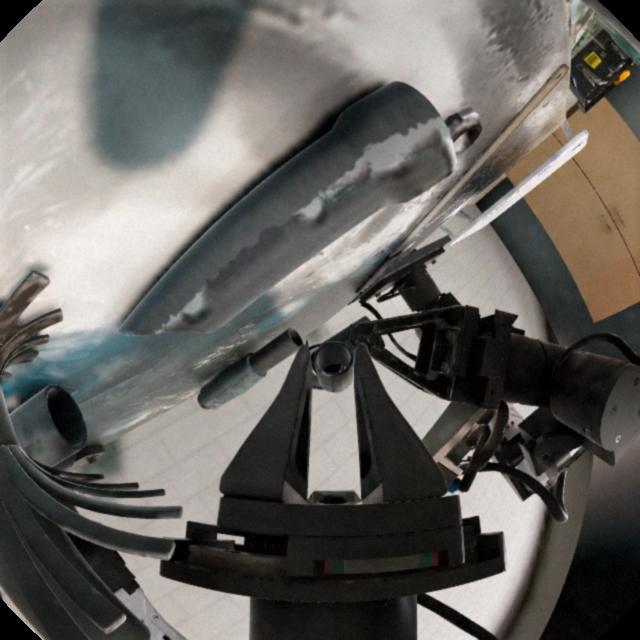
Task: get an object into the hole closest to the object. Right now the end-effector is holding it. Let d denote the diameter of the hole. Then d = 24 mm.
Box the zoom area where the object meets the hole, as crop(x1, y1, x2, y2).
crop(290, 320, 410, 440)
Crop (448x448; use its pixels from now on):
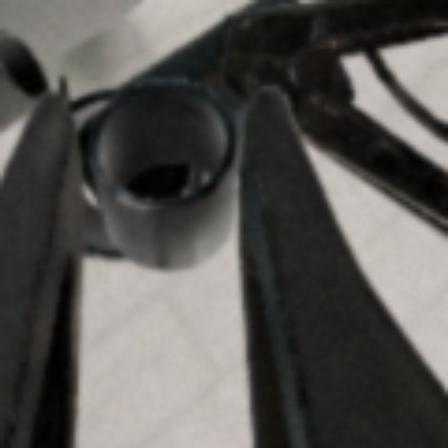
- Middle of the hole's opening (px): x=116, y=176
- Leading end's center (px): x=170, y=213
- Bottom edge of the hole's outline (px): x=116, y=252
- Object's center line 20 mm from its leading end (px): x=163, y=154
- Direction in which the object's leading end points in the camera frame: [0.09, 0.55, 0.83]
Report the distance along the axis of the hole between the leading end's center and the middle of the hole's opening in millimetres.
Hard to tell from nearly end-on: probably 6 to 24 mm. A look from the side would help.
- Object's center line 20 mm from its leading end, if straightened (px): x=169, y=227
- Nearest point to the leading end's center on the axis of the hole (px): x=111, y=181
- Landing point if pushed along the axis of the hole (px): x=171, y=205
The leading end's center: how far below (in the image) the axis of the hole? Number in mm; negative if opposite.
5
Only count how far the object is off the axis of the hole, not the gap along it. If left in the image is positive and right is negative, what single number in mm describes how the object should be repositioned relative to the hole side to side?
+9 mm
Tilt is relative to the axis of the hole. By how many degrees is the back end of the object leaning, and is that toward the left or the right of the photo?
2°, toward the left.
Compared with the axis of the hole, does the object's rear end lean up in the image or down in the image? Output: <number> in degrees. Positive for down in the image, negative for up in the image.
-28
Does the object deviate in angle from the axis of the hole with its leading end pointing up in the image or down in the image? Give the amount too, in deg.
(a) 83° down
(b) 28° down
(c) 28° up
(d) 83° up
b
